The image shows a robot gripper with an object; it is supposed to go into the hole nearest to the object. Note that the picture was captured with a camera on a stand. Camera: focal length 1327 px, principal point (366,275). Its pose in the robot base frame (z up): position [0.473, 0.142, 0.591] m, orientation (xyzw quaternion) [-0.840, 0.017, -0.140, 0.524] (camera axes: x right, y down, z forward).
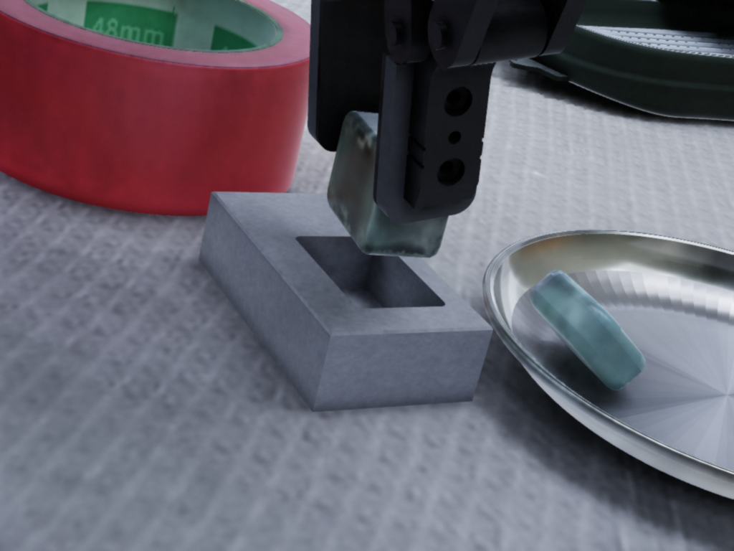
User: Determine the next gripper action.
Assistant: Roll the object 7 degrees anticlockwise, as seen from its tail end. Then push it straight in.
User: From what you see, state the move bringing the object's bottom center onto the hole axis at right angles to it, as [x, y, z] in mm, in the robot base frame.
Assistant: [0.0, 0.4, 0.0]
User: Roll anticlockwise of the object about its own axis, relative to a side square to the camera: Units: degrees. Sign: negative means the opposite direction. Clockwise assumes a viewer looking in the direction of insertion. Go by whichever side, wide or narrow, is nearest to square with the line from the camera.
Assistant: 26
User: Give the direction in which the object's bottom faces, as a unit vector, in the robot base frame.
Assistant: [0.00, 0.01, -1.00]
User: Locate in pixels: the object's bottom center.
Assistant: (378,232)
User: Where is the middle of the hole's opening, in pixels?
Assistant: (368,270)
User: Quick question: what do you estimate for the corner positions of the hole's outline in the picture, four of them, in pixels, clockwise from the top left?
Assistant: (293,236), (378,236), (448,306), (357,308)
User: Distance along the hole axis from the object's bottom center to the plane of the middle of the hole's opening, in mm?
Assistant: 10 mm
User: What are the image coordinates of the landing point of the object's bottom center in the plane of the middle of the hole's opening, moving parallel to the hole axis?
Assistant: (369,271)
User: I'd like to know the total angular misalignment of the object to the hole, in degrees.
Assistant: 1 degree
